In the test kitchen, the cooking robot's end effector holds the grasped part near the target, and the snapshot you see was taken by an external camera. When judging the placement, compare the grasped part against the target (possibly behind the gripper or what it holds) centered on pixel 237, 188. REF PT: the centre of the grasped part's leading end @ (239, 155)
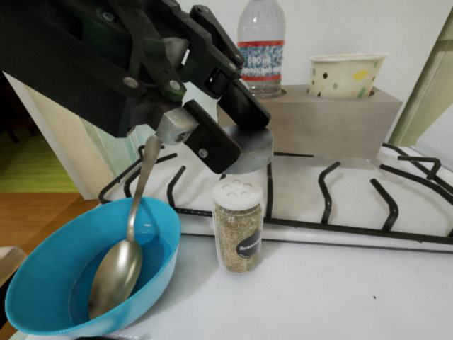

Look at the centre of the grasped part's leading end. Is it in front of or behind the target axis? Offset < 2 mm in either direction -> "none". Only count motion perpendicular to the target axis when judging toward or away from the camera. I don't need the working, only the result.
none
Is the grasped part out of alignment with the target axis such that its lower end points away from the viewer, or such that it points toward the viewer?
away
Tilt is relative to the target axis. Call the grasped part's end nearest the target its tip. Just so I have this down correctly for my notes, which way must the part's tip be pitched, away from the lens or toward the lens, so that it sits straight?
Toward
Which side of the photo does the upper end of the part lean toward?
The left.
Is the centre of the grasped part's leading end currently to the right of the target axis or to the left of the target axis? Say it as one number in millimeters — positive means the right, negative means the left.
2
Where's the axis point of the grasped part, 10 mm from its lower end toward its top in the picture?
(238, 142)
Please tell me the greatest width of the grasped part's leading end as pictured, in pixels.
66
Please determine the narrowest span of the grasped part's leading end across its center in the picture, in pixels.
34
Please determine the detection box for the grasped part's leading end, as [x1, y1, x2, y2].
[207, 140, 273, 175]
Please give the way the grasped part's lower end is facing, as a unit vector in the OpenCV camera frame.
[0.13, 0.81, 0.57]
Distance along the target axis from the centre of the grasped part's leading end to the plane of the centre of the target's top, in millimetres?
29 mm
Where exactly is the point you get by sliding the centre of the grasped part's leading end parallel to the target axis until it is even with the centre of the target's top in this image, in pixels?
(239, 189)
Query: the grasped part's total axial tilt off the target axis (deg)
5.7
